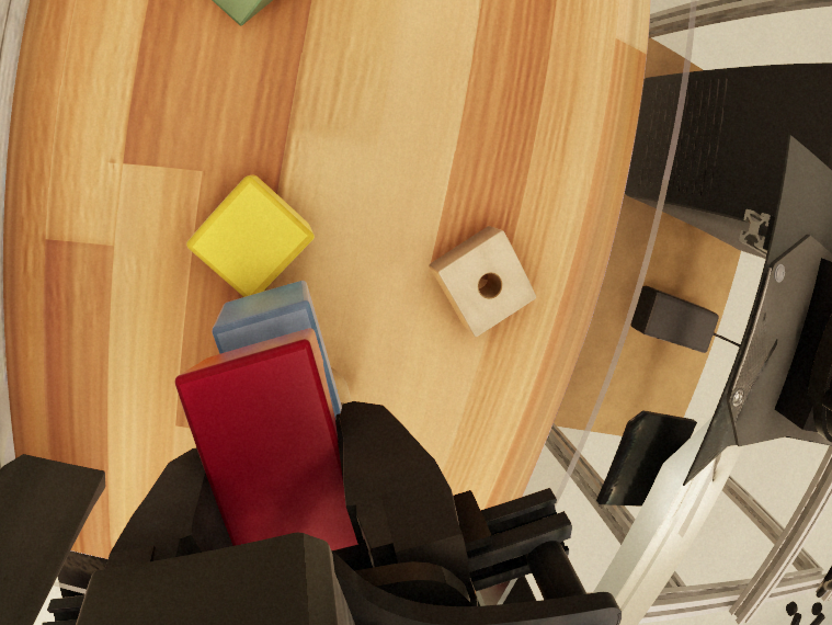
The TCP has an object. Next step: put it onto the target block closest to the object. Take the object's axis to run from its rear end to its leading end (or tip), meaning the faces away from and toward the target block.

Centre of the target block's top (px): (290, 413)
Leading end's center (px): (291, 451)
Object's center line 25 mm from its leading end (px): (283, 488)
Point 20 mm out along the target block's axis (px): (291, 450)
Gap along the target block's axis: 12.4 mm
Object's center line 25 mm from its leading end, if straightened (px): (292, 509)
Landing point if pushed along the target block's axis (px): (291, 428)
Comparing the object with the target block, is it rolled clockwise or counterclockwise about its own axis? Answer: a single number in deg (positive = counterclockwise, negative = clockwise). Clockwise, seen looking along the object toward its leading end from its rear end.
0
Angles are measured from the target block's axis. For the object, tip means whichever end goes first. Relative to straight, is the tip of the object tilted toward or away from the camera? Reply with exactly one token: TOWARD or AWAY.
AWAY
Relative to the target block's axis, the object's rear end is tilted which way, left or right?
Left
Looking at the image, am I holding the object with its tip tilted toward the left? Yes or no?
No
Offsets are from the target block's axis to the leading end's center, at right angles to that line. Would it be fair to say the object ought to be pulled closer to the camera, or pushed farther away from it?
pulled
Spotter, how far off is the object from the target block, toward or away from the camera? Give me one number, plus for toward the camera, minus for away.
-5.0 mm
